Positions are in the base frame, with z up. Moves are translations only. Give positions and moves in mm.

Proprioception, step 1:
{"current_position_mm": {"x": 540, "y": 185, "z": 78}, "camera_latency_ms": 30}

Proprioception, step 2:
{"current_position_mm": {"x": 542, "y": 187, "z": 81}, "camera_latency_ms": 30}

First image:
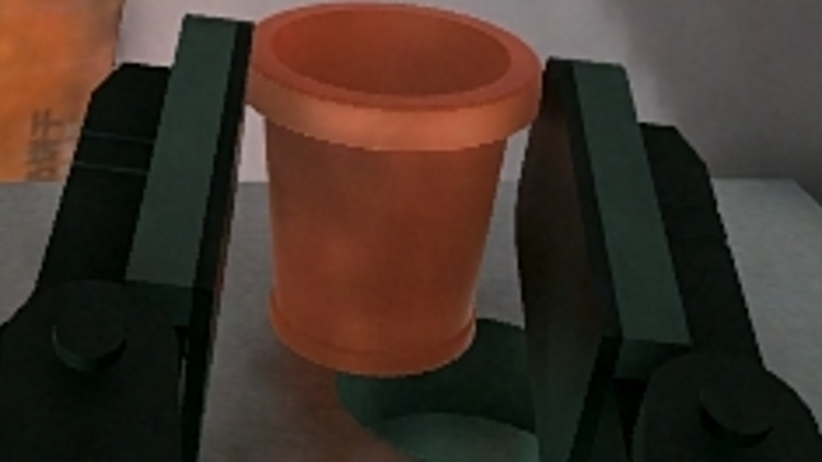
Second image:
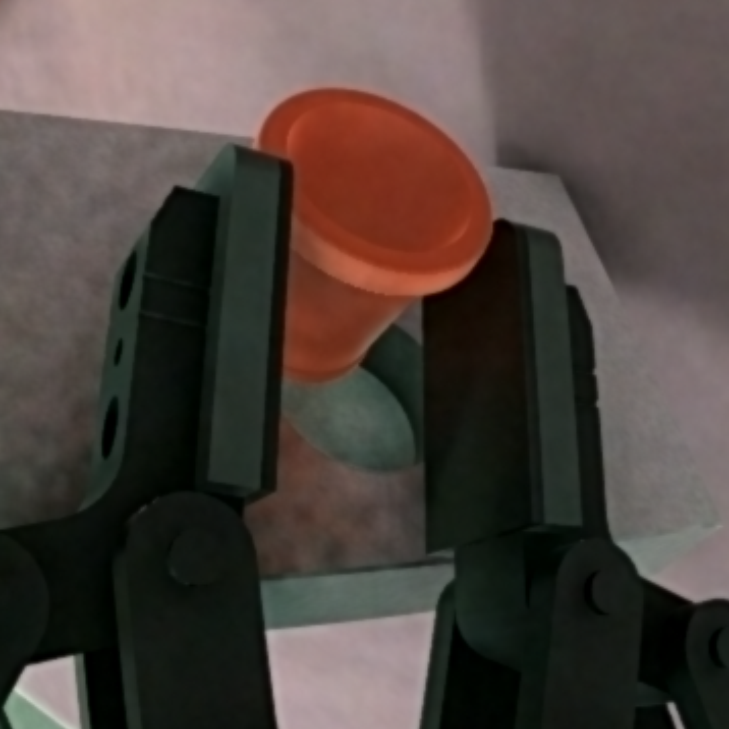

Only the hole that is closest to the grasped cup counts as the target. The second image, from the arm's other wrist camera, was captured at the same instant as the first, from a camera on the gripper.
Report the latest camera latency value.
30 ms
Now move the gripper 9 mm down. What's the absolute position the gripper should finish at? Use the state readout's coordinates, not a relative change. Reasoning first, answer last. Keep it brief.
Now at {"x": 542, "y": 187, "z": 81}
Move by {"x": 0, "y": 0, "z": -9}
x: 542 + 0 = 542
y: 187 + 0 = 187
z: 81 - 9 = 72
Answer: {"x": 542, "y": 187, "z": 72}
